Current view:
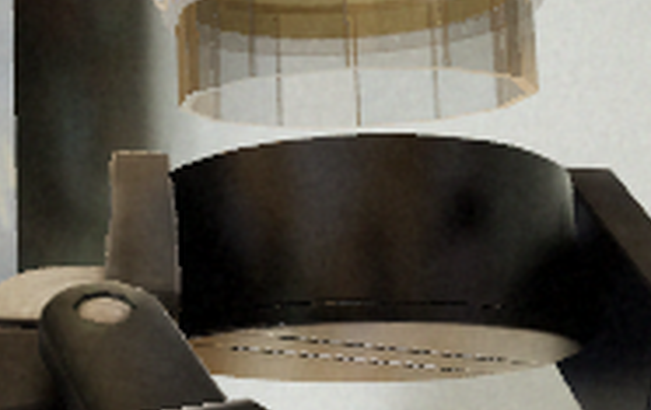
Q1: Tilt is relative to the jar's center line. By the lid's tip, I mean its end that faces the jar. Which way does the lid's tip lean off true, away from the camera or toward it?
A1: Away
